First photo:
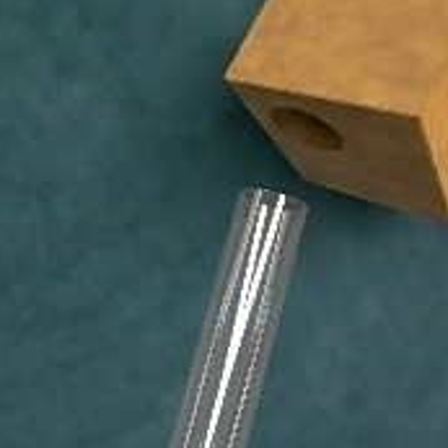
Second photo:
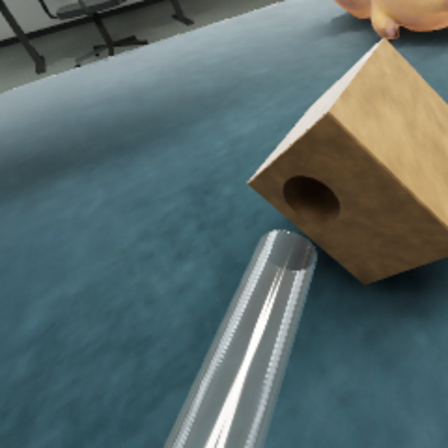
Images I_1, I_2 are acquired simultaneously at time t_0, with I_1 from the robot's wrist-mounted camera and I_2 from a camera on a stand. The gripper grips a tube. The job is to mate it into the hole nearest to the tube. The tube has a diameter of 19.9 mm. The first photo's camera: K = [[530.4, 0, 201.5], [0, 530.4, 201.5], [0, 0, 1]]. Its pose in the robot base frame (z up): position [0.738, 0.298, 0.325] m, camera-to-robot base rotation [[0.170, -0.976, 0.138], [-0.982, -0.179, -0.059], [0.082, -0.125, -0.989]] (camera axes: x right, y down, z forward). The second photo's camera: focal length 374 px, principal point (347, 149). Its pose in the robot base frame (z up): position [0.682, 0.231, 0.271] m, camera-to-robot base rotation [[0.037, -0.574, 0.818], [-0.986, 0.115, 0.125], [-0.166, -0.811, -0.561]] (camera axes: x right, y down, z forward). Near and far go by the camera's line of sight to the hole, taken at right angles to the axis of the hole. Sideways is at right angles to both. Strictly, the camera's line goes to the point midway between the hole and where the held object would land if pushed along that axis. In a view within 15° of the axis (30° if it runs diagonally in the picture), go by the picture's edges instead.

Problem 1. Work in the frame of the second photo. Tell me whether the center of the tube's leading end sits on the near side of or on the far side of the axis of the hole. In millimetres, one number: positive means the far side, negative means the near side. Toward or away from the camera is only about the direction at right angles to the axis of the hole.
1.3

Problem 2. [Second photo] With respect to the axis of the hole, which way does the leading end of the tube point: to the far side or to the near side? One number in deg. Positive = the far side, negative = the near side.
8.6

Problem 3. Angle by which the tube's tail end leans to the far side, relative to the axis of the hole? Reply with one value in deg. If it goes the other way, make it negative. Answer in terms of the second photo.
-8.6

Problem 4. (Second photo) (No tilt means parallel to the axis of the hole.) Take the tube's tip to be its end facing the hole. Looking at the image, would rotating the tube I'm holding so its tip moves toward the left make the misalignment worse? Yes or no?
Yes

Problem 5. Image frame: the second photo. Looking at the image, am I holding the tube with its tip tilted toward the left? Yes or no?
Yes
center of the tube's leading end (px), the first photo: (273, 199)
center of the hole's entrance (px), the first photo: (306, 129)
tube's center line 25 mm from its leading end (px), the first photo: (250, 285)
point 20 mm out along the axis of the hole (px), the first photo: (274, 190)
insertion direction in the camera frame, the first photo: [0.47, -0.87, 0.15]
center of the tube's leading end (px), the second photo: (288, 251)
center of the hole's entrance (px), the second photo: (311, 200)
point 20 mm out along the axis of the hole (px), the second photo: (285, 241)
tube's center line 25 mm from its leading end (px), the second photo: (262, 321)
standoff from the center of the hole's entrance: 21.9 mm
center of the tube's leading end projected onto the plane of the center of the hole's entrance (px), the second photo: (315, 205)
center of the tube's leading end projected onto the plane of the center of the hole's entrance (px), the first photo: (307, 133)

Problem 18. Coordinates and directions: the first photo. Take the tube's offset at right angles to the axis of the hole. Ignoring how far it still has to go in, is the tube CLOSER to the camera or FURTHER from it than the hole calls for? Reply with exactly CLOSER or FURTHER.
FURTHER

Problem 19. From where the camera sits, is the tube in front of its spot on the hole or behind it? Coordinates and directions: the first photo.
behind
